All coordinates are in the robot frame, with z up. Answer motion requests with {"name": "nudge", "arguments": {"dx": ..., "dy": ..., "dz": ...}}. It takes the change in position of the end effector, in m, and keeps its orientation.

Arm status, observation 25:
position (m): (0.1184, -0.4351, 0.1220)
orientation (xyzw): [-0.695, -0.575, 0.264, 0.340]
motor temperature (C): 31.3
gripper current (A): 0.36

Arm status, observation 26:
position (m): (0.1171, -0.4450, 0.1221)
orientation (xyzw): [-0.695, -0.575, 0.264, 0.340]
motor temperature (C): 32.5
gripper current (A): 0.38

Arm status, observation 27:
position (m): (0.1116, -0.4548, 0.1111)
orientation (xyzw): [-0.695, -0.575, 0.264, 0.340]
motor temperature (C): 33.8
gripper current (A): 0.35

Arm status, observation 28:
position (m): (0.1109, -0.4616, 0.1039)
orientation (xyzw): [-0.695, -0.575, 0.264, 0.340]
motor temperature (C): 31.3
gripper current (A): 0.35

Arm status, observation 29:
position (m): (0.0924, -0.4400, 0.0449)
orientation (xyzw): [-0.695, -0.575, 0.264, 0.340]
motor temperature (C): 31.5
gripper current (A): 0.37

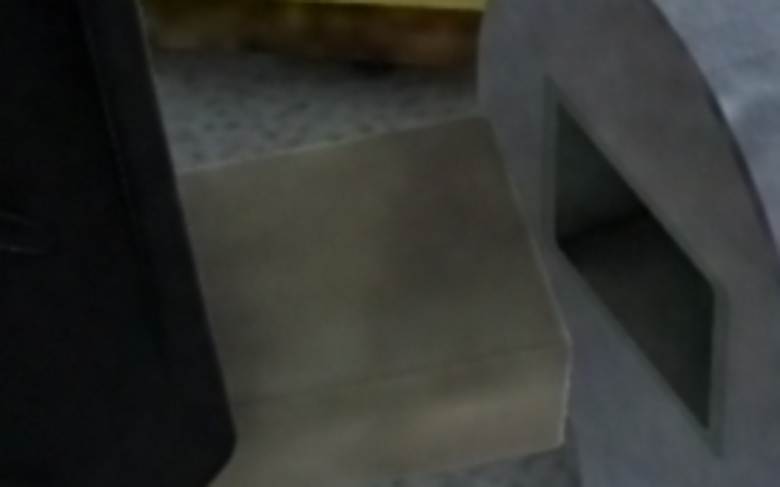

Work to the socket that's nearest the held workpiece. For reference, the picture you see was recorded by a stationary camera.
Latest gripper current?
0.37 A
